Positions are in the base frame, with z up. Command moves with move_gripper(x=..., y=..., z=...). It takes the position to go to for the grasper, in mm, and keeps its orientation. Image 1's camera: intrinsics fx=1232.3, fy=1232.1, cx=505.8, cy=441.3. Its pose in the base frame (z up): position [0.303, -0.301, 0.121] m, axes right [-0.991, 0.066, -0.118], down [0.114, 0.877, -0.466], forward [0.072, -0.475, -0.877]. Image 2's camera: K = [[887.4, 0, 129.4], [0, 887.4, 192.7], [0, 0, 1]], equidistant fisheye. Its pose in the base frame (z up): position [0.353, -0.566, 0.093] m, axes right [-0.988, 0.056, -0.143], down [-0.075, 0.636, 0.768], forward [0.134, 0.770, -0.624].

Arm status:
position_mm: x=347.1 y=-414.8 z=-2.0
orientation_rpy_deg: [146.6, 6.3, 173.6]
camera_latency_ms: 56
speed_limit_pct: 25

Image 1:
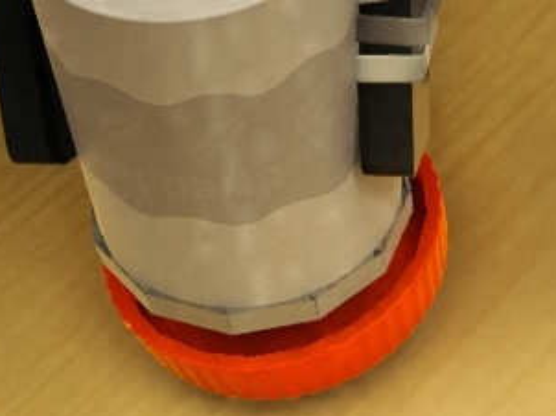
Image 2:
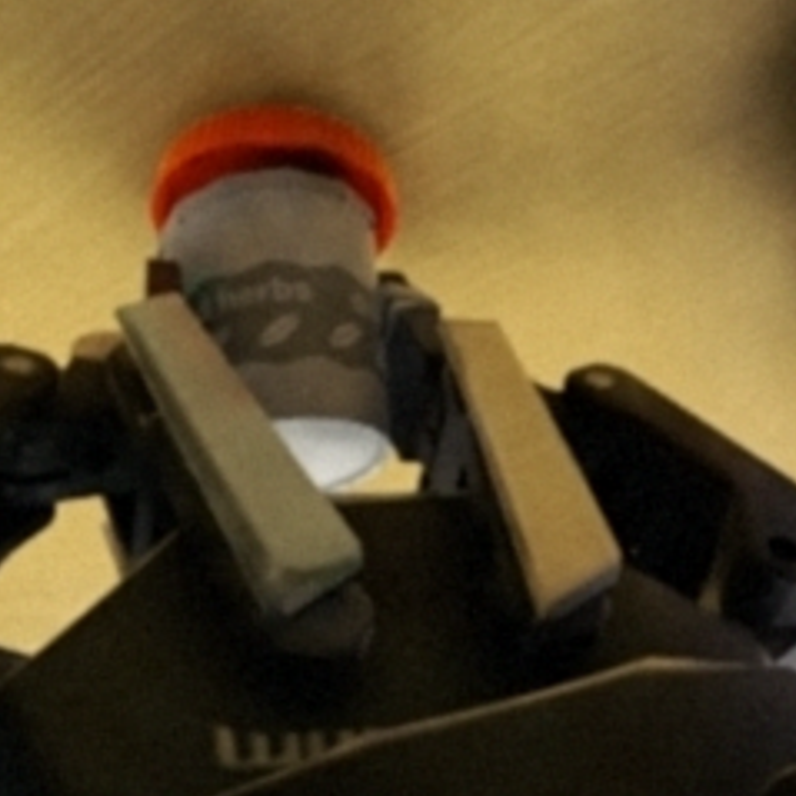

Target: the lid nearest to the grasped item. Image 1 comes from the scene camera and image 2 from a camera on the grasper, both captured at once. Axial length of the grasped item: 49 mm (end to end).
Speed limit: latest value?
25%
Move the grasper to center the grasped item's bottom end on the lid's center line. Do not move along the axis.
move_gripper(x=346.2, y=-415.4, z=-2.0)
